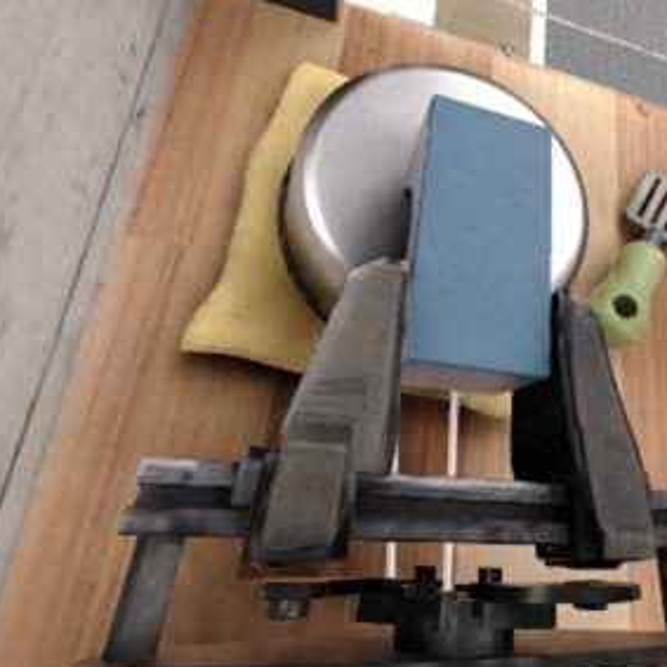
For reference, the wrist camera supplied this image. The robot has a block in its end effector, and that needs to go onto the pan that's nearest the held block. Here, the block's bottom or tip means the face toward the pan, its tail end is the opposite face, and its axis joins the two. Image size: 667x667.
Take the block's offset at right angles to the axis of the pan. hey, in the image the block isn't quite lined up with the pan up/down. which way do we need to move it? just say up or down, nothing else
up
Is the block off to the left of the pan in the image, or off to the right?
It's off to the left.
